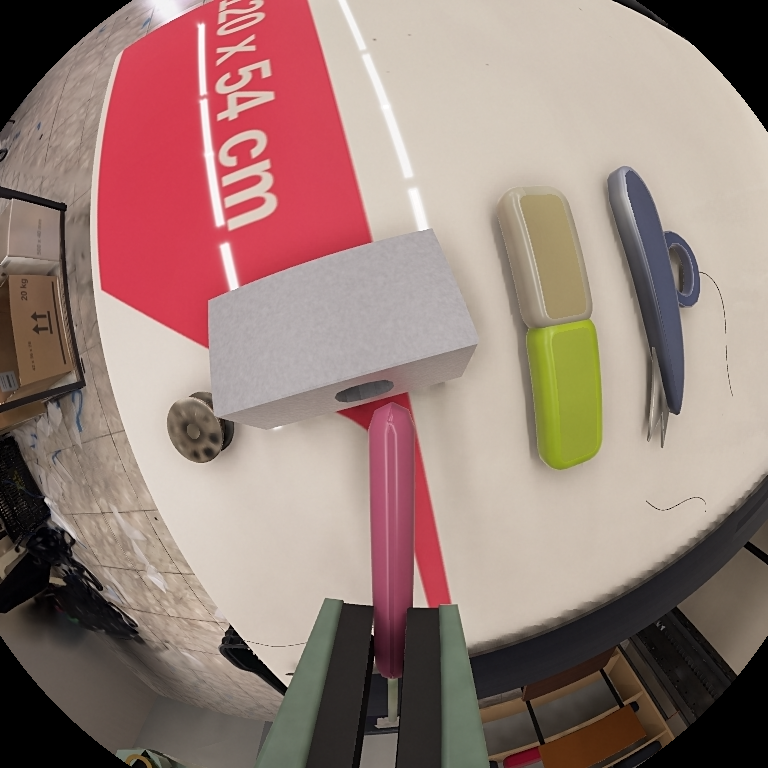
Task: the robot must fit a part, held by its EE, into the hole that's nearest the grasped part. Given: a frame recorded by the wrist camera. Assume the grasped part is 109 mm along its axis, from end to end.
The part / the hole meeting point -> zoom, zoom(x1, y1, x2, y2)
zoom(270, 250, 620, 600)
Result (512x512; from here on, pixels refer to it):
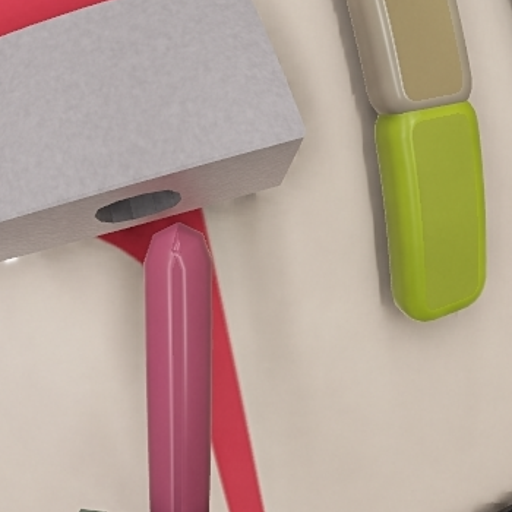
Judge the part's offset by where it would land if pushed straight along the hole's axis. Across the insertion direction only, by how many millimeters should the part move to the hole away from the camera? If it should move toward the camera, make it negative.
+12.2 mm
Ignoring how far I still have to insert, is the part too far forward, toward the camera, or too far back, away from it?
It's too far forward.
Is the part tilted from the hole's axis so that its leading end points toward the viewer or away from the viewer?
Toward
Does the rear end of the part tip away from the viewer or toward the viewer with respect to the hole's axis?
Away
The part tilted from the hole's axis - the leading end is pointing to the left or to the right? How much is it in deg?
Right, 13.8 degrees
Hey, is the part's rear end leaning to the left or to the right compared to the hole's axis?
Left
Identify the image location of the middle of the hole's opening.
[138, 207]
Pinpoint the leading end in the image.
[178, 222]
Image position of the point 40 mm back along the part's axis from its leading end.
[179, 467]
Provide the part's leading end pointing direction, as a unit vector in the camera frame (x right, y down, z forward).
[-0.01, -1.00, 0.04]
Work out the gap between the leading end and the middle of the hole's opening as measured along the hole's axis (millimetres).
6.8 mm
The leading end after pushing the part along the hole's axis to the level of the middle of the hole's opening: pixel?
[166, 179]
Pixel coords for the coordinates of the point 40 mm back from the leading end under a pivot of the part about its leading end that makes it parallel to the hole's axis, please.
[247, 482]
